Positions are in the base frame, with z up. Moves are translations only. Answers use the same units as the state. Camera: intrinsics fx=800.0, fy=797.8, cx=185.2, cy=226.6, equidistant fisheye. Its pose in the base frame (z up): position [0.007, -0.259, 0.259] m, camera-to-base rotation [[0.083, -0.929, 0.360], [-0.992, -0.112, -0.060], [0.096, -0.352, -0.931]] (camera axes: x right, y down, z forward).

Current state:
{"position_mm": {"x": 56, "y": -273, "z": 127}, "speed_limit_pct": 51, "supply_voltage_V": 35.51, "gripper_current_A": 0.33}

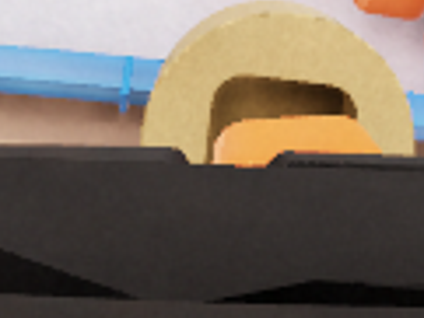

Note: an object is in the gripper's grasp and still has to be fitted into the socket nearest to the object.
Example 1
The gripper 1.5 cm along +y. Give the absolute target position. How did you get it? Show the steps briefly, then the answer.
Now at {"x": 56, "y": -273, "z": 127}
Move by {"x": 0, "y": 15, "z": 0}
x: 56 + 0 = 56
y: -273 + 15 = -258
z: 127 + 0 = 127
Final answer: {"x": 56, "y": -258, "z": 127}
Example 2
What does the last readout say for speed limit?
51%
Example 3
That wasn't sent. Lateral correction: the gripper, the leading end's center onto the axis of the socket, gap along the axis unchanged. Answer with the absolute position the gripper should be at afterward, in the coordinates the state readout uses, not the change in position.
{"x": 56, "y": -272, "z": 127}
